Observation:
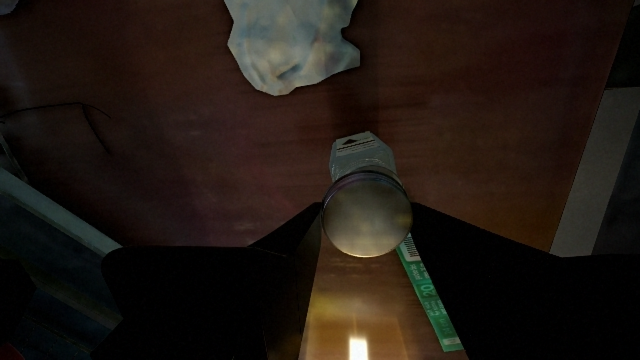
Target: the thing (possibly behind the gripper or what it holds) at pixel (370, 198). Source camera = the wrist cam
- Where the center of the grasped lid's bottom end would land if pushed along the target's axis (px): [361, 199]
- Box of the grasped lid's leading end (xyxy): [320, 169, 408, 246]
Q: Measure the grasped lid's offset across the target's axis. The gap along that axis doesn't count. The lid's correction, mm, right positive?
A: 5.2 mm
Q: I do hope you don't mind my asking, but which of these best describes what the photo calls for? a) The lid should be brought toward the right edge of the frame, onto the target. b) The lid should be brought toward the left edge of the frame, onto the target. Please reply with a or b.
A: a
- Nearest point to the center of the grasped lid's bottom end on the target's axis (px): [374, 208]
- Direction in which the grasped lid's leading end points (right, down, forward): [0.08, -0.35, 0.93]
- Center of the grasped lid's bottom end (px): [363, 210]
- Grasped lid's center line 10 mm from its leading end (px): [366, 220]
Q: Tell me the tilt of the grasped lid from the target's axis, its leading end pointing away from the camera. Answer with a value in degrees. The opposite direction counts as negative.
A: 0
